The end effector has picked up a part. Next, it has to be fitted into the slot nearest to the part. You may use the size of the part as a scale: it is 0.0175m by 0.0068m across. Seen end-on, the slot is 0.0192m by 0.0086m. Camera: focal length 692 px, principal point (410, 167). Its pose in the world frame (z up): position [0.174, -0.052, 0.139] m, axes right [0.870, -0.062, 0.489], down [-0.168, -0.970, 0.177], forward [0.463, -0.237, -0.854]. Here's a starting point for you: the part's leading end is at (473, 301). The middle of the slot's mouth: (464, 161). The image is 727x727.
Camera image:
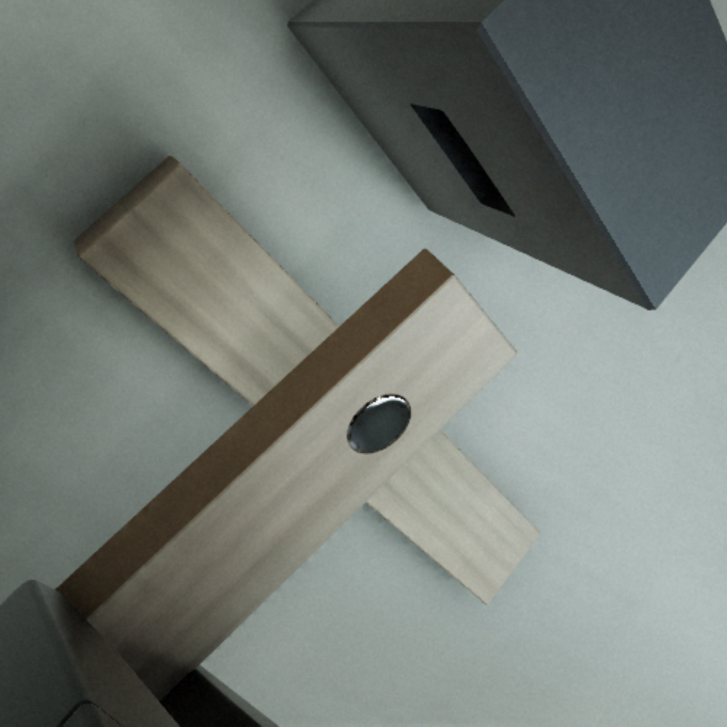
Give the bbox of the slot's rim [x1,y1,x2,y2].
[409, 103, 517, 218]
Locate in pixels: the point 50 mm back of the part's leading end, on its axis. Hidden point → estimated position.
(142, 617)
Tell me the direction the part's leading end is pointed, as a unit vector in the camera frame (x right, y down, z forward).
[0.74, -0.66, 0.13]
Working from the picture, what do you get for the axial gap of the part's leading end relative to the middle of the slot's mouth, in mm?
13.5 mm
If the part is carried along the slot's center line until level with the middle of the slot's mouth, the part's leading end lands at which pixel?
(546, 221)
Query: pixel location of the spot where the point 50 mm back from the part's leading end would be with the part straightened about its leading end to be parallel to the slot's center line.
(143, 664)
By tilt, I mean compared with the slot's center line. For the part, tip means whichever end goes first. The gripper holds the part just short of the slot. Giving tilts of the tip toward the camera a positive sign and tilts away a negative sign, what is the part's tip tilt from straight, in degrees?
+7°
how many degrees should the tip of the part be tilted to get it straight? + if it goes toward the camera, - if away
-7°
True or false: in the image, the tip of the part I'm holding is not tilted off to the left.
True
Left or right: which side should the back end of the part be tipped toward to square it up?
Right
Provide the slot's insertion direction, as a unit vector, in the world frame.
[0.83, 0.56, 0.00]
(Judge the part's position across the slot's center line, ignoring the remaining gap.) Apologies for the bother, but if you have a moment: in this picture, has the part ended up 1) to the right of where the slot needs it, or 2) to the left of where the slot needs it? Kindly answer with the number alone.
1
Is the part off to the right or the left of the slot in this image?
The right
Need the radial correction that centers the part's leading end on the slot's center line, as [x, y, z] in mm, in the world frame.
[-4.3, 6.4, -11.3]
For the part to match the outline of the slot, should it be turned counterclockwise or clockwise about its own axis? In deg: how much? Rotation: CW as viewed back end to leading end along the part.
counterclockwise, 8°
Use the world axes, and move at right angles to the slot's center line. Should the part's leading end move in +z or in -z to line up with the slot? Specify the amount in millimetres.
-z, 11.3 mm
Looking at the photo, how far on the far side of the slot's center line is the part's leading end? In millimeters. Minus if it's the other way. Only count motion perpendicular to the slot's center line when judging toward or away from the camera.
-4.8
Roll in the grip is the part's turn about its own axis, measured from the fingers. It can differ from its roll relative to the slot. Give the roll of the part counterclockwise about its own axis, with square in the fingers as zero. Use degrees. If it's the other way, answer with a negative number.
-7
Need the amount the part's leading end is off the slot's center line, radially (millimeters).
13.7 mm
